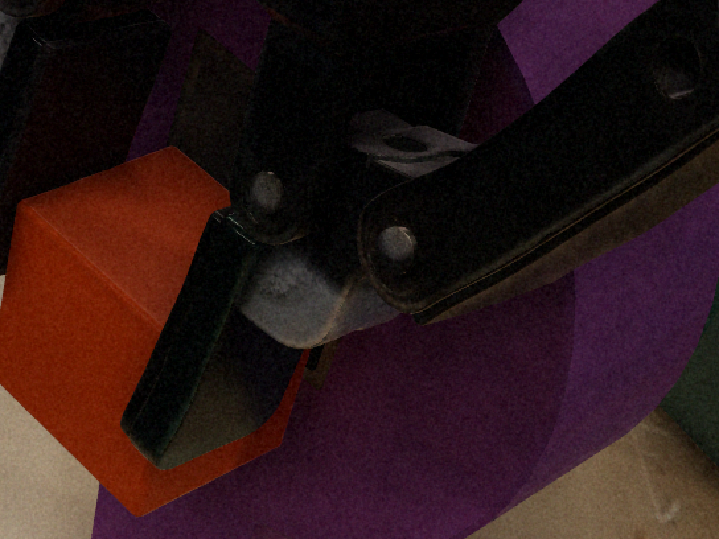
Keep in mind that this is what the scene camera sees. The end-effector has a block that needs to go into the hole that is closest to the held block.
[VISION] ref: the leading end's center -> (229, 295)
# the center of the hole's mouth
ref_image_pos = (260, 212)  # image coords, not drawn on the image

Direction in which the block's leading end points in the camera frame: [0.71, -0.34, 0.62]
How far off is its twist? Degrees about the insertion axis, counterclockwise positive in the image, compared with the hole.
+2.9
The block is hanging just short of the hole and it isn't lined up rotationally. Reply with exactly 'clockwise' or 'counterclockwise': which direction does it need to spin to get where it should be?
clockwise
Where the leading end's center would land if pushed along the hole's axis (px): (263, 279)
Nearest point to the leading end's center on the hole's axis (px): (226, 227)
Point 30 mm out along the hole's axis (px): (97, 283)
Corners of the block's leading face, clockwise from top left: (174, 140), (337, 276), (284, 446), (136, 311)
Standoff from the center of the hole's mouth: 7 mm
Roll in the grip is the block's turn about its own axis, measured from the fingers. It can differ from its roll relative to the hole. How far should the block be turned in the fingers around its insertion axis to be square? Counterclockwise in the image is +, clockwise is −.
-2.9°
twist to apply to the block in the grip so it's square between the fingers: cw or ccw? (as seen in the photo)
cw
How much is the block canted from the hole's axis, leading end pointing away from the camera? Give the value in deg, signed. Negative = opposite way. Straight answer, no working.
-0.9
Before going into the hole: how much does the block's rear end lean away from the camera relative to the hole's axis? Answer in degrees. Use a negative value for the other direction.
0.9
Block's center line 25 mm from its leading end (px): (91, 357)
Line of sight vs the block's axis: 52.4 deg
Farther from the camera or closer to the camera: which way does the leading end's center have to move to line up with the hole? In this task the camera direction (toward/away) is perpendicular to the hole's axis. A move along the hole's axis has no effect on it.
Closer
